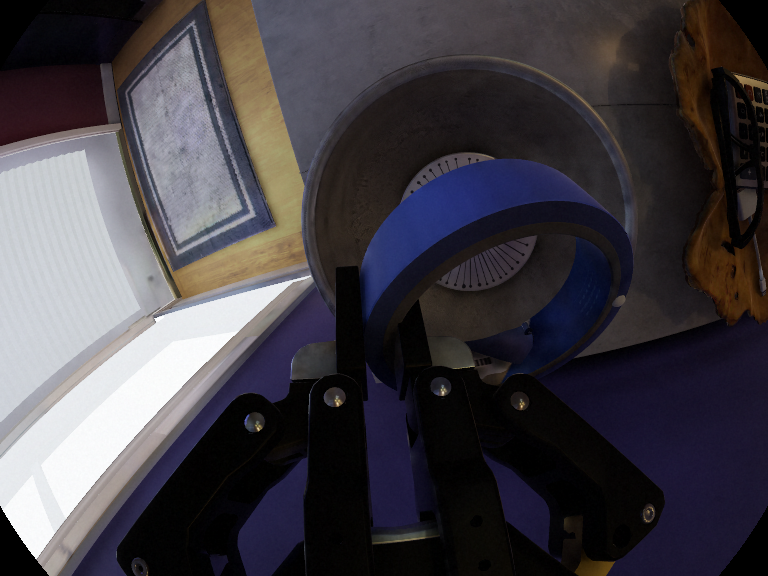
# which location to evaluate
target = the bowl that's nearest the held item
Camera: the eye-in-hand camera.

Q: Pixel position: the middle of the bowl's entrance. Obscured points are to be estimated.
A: x=475, y=242
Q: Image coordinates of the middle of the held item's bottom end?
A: x=488, y=281
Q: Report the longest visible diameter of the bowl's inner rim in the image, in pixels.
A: 322 px
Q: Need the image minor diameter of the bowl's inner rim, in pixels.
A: 312 px
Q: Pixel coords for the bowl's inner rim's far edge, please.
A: x=500, y=376
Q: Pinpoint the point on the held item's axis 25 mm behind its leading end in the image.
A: x=512, y=335
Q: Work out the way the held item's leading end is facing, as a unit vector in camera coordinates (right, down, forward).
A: [-0.09, -0.70, 0.71]
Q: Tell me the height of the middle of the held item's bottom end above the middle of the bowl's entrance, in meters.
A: 0.0522 m
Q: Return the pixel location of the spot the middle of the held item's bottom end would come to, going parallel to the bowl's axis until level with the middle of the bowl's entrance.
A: x=478, y=241
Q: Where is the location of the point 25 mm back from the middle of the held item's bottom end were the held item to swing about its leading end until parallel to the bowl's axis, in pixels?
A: x=495, y=315
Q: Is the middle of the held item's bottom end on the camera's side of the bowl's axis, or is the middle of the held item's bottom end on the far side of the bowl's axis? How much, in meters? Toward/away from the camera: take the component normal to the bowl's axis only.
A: 0.0000 m
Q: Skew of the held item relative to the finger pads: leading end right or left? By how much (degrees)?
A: 0°
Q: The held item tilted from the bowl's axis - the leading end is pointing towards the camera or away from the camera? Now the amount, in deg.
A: towards, 24°
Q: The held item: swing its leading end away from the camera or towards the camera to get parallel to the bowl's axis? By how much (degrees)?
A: away, 24°
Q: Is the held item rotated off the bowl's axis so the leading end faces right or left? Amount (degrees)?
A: left, 10°
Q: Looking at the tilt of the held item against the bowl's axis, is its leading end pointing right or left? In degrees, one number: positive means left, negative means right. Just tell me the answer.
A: 10
